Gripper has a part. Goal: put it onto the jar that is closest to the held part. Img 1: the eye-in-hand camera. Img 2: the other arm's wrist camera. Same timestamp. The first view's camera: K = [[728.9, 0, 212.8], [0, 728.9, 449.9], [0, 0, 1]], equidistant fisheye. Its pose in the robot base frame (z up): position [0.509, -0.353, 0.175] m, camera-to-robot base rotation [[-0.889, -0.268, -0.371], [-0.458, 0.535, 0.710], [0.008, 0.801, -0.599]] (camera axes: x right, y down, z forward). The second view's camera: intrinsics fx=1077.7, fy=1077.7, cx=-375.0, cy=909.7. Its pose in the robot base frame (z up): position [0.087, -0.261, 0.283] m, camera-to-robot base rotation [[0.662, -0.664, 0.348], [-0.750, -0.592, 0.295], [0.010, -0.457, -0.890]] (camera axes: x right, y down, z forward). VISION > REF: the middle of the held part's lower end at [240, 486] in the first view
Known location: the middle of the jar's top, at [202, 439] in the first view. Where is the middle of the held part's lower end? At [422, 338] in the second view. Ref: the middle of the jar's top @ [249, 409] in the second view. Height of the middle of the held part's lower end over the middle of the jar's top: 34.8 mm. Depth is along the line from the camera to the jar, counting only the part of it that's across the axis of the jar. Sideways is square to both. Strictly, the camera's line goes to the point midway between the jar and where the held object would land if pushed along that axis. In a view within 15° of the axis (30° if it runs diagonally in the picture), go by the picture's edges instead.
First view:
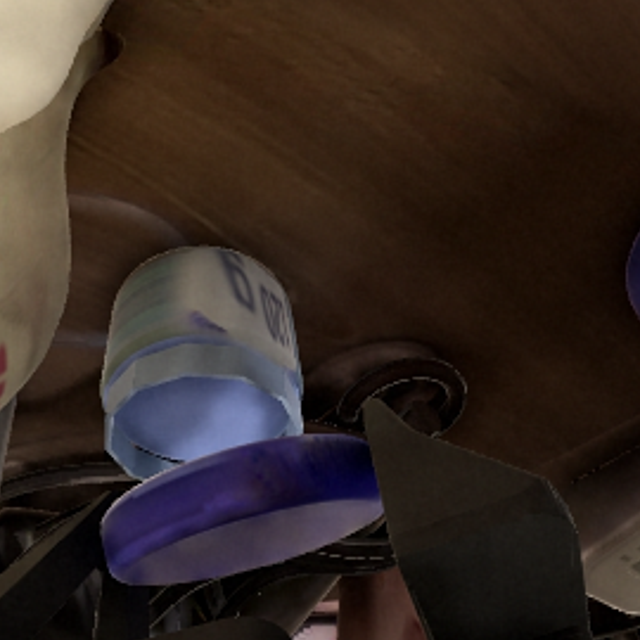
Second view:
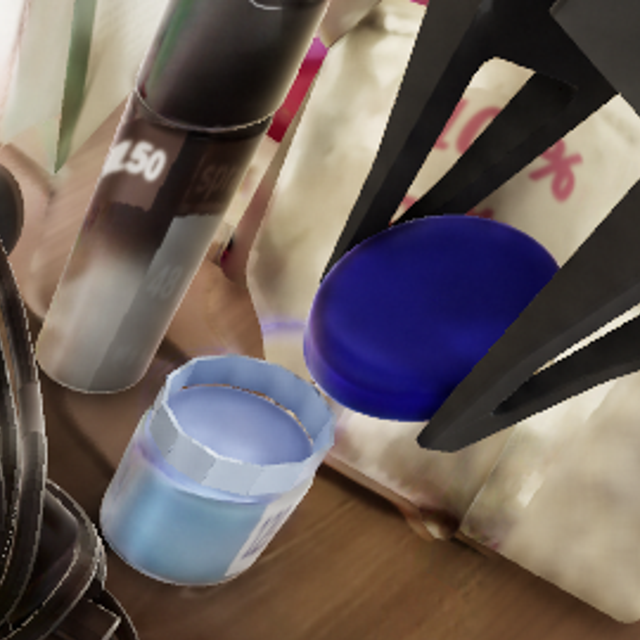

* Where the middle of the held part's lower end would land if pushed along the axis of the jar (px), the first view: [235, 364]
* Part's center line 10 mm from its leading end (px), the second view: [434, 310]
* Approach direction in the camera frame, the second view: [-0.01, 0.46, 0.89]
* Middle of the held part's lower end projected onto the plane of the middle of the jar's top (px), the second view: [346, 443]
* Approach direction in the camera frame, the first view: [-0.01, -0.80, 0.60]
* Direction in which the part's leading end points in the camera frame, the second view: [0.33, 0.30, 0.90]
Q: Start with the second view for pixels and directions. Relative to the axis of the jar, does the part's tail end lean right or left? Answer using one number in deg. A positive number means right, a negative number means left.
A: -11
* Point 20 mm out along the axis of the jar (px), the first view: [202, 502]
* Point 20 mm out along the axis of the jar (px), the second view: [284, 350]
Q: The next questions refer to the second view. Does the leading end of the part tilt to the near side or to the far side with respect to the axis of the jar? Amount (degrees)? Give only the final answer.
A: 19 degrees to the far side
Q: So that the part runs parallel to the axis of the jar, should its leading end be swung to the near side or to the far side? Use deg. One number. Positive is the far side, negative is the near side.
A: -19
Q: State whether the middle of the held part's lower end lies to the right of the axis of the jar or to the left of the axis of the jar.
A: Right
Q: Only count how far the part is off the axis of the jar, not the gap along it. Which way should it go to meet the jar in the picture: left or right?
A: Left
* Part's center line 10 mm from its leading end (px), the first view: [252, 532]
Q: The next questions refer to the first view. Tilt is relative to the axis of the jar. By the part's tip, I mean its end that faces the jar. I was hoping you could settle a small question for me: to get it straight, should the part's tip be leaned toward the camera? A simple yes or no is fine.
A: No
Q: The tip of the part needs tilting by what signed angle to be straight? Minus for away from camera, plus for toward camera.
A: -18°
